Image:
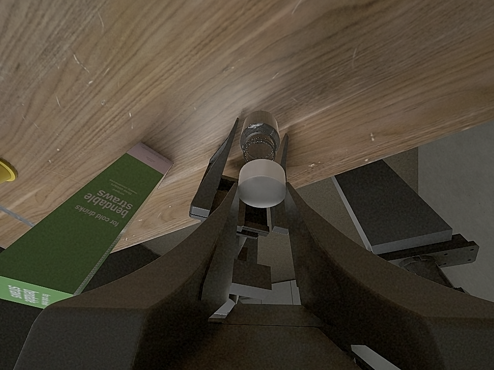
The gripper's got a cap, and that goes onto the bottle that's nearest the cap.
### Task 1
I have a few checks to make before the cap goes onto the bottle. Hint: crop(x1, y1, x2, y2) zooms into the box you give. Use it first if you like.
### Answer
crop(220, 110, 330, 220)
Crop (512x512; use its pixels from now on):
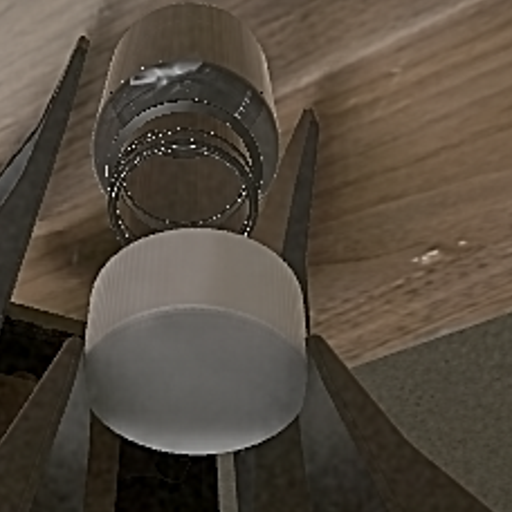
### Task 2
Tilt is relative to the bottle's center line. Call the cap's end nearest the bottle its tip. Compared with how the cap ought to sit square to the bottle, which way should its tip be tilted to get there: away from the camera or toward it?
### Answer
Away from the camera
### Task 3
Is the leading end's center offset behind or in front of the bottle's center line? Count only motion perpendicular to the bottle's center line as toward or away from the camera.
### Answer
In front
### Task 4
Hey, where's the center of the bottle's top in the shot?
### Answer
(182, 211)
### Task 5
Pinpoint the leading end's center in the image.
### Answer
(195, 309)
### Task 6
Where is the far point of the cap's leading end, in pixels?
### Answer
(193, 378)
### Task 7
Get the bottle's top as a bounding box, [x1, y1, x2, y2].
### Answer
[107, 141, 258, 274]
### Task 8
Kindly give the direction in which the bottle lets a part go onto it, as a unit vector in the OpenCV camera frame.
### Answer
[0.07, -0.62, 0.78]
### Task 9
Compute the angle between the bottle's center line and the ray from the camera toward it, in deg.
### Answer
29 degrees
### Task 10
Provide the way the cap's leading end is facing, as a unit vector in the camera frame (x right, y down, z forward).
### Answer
[0.07, -0.73, 0.68]
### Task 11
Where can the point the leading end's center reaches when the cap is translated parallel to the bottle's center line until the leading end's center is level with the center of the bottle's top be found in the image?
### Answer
(197, 194)
